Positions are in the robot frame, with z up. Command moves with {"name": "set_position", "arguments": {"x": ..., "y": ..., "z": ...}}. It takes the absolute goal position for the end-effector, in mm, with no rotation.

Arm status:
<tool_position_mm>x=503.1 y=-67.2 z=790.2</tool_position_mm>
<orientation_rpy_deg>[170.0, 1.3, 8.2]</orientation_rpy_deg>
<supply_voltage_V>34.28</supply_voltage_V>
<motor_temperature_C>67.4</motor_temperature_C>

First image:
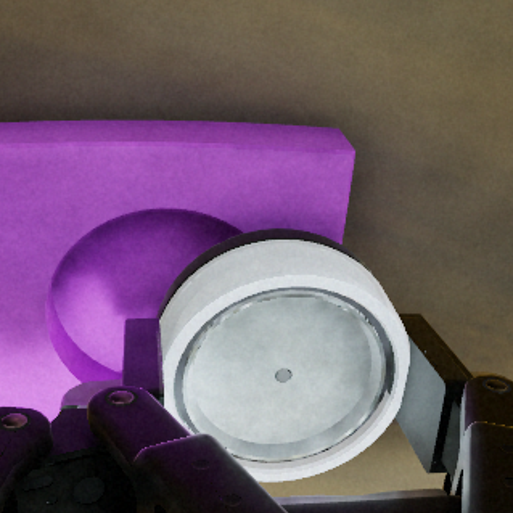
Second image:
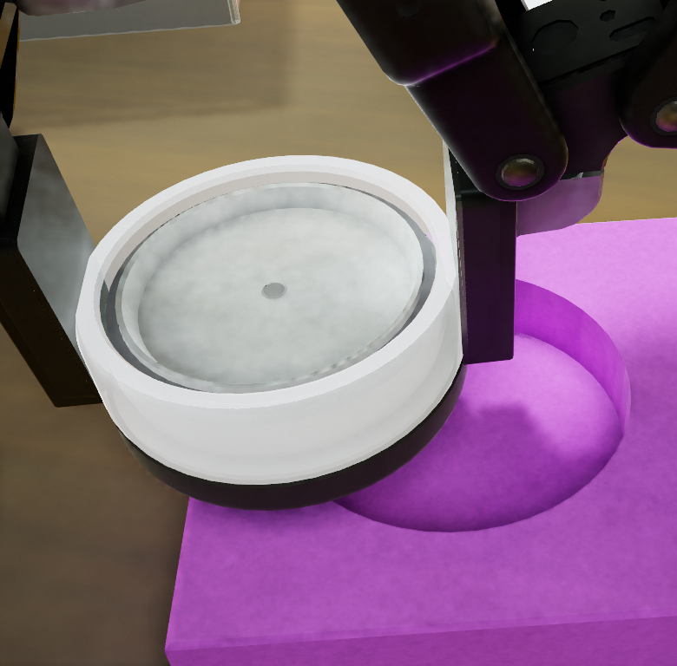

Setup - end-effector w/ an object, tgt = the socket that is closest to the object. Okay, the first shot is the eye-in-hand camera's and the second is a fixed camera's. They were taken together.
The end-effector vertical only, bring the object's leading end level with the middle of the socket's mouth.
{"name": "set_position", "arguments": {"x": 503.1, "y": -67.2, "z": 783.3}}
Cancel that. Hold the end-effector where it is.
{"name": "set_position", "arguments": {"x": 503.1, "y": -67.2, "z": 790.2}}
